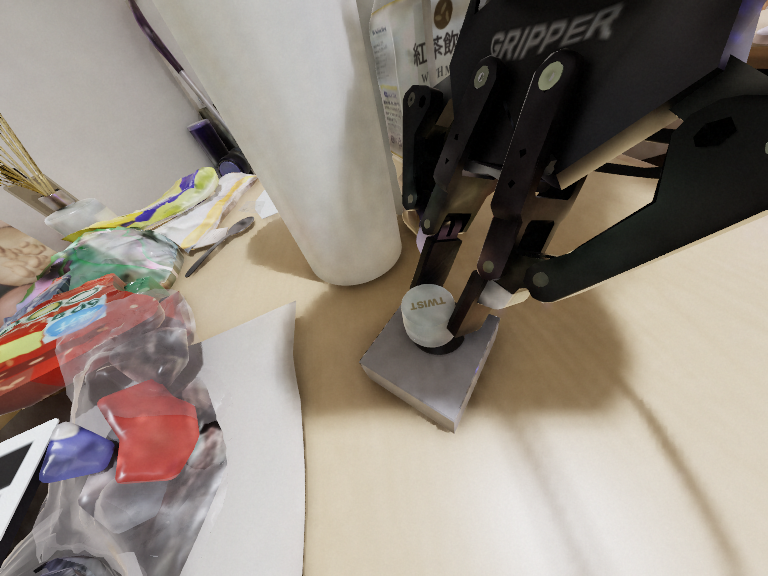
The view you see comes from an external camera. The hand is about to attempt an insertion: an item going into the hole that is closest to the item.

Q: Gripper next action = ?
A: Tilt the item's back end 4° further from the camera, pivoting on its leading end. Move the item 0.004 m to the right and 0.004 m nearer to the camera. Then guide it straight in.
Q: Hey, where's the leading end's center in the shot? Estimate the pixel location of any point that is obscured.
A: x=430, y=323
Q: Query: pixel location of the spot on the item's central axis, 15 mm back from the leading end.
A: x=428, y=310
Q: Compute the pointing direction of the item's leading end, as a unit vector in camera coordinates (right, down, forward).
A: [0.21, 0.62, 0.76]
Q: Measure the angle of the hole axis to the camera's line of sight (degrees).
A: 32
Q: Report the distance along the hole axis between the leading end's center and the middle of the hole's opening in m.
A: 0.002 m
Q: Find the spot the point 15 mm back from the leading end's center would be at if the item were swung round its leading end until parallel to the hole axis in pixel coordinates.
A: x=428, y=308
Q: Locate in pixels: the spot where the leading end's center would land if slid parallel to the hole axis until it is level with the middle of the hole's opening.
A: x=430, y=325
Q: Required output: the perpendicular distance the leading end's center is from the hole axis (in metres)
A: 0.005
